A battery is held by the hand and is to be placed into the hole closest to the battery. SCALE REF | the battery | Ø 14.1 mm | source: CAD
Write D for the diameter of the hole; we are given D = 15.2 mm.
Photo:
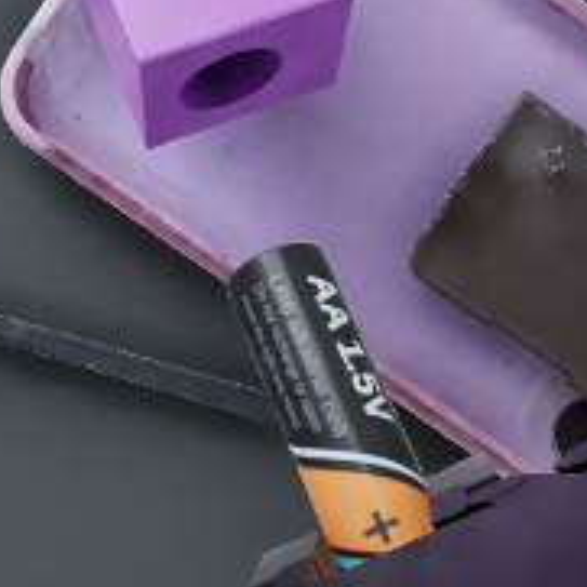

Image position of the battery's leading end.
[274, 268]
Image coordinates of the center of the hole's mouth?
[230, 80]
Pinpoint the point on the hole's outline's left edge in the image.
[179, 102]
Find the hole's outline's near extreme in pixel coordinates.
[221, 58]
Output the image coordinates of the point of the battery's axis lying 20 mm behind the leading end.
[329, 399]
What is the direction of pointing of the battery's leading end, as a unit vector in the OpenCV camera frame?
[-0.37, -0.83, 0.42]
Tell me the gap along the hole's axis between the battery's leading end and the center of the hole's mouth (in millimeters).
25.5
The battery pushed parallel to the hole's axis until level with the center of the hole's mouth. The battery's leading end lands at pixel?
[203, 106]
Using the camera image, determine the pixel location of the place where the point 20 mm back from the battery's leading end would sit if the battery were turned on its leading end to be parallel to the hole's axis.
[333, 404]
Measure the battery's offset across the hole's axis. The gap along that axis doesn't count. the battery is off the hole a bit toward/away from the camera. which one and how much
away, 4.4 mm
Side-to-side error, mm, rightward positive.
-4.9 mm
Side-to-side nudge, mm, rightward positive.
4.9 mm
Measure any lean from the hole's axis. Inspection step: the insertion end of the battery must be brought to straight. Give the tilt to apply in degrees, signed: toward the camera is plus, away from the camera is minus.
9.7°
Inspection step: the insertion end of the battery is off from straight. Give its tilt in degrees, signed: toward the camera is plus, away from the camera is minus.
-9.7°
